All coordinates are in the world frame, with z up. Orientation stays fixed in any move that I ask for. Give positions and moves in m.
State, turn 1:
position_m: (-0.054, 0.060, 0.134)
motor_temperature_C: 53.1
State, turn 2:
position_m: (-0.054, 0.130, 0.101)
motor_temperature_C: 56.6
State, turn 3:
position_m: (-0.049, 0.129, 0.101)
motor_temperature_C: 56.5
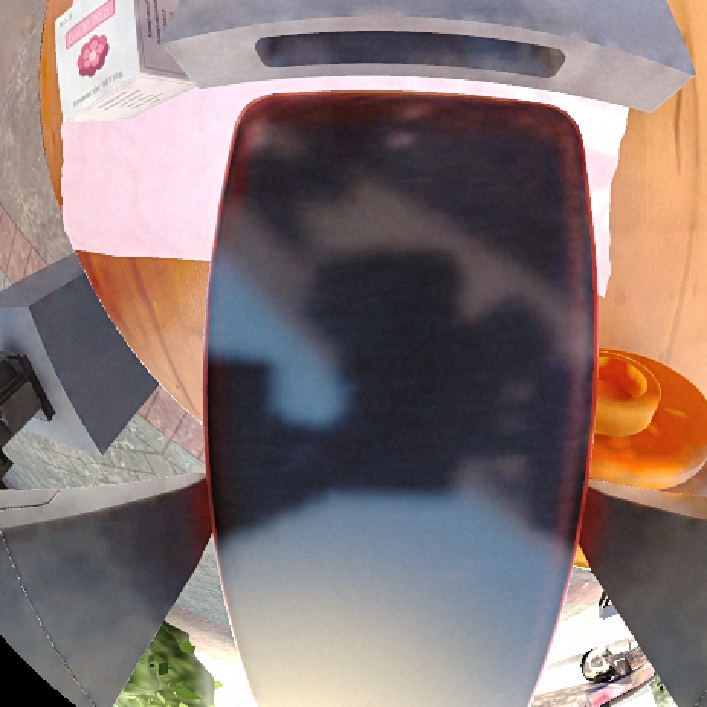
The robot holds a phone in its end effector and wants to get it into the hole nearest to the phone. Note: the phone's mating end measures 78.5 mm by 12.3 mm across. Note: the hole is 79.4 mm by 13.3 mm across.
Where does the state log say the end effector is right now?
(-0.049, 0.129, 0.101)
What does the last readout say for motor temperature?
56.5 C
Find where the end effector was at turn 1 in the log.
(-0.054, 0.060, 0.134)
